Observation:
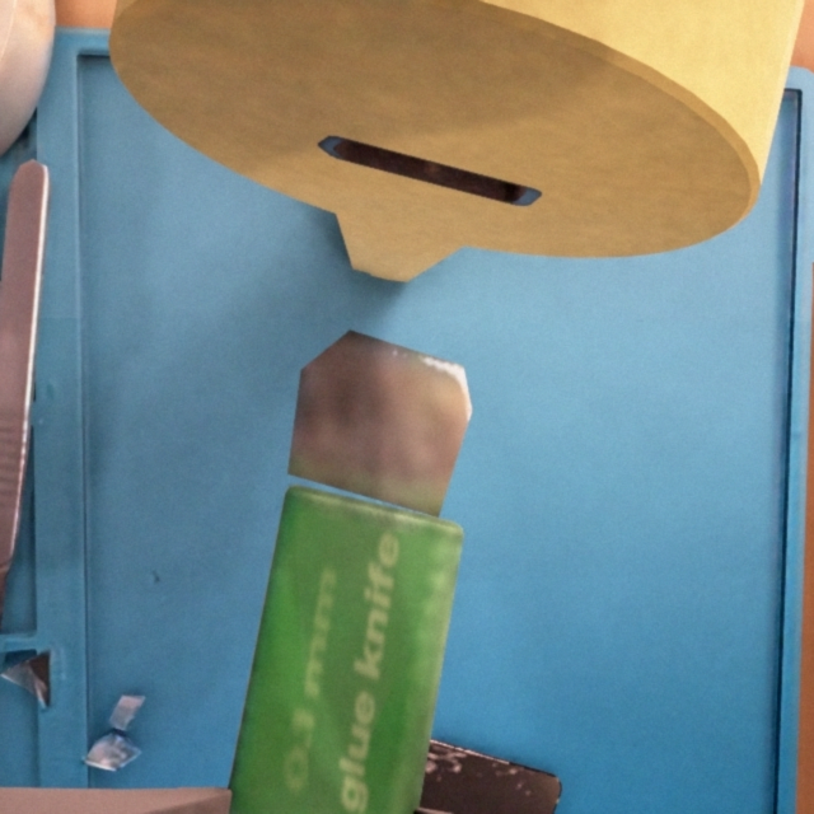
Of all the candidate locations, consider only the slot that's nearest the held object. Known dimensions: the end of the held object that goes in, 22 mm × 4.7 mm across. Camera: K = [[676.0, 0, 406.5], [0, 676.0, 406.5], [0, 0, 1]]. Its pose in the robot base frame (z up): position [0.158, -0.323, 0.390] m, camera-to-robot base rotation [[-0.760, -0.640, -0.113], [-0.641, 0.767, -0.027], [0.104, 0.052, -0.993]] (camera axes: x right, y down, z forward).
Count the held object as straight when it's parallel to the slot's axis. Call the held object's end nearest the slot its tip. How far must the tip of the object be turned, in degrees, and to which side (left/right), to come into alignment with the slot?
2 degrees, right
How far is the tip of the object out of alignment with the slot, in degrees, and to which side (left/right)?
2 degrees, left
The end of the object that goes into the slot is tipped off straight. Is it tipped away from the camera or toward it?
away
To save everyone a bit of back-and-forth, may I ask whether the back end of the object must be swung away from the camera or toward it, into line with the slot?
Away
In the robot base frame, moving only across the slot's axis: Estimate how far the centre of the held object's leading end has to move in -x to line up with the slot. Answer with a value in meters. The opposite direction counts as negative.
-0.0006
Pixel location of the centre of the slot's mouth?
[428, 172]
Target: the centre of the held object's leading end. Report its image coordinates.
[403, 340]
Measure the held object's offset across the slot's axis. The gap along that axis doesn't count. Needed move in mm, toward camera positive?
-9.1 mm
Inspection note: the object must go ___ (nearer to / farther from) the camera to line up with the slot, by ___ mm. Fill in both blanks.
Farther from, 9.1 mm
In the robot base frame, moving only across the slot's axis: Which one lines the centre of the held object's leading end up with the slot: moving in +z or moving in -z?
-z
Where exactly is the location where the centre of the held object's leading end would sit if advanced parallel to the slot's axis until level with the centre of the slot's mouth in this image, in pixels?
[445, 150]
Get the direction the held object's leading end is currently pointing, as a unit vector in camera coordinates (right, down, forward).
[0.19, -0.98, 0.00]
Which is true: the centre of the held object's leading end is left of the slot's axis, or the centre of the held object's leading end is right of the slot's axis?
right
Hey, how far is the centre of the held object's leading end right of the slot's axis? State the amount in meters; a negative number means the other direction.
0.0014
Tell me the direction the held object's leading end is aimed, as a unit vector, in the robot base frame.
[0.49, -0.87, -0.03]
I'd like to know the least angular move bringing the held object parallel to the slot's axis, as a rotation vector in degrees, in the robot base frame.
[-2, -1, -2]
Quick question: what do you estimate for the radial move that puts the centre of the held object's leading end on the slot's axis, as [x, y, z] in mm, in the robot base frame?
[0.6, 0.3, -9.2]
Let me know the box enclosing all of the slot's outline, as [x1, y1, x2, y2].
[332, 140, 524, 201]
